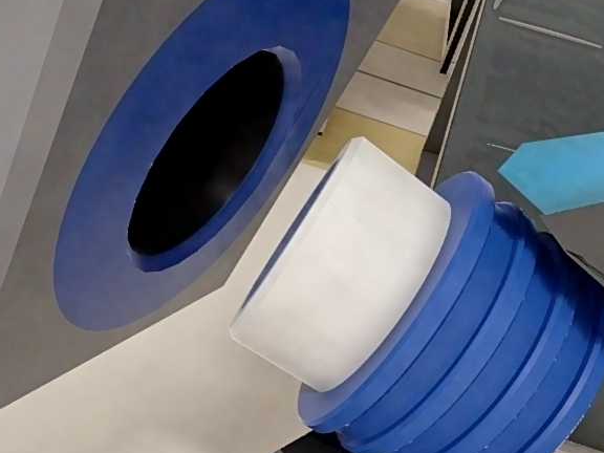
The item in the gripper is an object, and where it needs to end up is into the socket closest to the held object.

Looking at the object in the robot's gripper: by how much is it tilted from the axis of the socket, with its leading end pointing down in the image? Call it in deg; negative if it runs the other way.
4.3
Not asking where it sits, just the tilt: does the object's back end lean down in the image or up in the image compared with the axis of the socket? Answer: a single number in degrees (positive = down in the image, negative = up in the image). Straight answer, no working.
-4.3
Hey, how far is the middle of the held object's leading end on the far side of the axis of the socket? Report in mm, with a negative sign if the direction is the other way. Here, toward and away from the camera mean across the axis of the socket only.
-2.8
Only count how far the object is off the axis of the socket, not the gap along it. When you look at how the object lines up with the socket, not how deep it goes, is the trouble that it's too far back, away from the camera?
No
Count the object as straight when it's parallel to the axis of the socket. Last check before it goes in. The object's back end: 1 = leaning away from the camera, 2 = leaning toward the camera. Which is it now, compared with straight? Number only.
1
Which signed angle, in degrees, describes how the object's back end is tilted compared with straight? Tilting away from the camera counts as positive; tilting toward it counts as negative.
+13.0°
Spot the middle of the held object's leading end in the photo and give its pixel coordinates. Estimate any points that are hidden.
(288, 235)
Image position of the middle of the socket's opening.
(220, 170)
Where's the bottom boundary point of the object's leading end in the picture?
(226, 331)
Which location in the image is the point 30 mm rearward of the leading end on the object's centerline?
(455, 350)
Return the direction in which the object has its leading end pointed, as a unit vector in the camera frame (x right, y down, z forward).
[-0.82, -0.52, -0.25]
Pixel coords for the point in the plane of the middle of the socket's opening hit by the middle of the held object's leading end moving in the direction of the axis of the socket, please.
(209, 172)
